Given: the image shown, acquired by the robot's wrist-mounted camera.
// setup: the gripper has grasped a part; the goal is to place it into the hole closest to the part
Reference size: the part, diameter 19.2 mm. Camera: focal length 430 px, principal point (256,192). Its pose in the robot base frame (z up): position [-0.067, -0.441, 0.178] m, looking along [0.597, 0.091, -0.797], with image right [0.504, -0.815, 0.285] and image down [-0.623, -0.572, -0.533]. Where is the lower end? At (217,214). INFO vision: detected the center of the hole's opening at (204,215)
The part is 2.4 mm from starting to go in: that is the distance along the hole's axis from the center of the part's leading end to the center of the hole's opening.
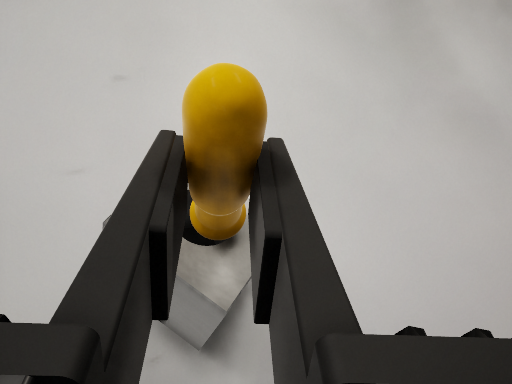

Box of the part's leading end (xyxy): [190, 188, 245, 241]
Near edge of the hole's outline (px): (192,243)
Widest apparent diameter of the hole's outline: 67 px
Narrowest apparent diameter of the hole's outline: 57 px
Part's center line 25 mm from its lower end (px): (219,187)
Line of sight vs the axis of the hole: 31°
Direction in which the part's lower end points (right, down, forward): [-0.10, 0.37, 0.92]
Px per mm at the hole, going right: 2.9
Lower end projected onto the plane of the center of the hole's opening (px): (216,217)
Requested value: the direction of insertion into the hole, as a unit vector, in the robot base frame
[0.00, 0.00, -1.00]
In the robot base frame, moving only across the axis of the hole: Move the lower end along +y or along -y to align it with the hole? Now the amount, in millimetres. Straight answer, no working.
4 mm +y
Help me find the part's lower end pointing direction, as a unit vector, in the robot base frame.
[0.27, -0.04, -0.96]
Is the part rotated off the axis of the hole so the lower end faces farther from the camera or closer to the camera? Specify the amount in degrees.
15° farther
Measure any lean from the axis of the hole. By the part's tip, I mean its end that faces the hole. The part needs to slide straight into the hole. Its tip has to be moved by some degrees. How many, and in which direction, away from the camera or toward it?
15 degrees, toward the camera.
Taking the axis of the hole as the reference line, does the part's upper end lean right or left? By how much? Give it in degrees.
7° left
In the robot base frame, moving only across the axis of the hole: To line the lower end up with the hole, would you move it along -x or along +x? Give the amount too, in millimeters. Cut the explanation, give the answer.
2 mm -x
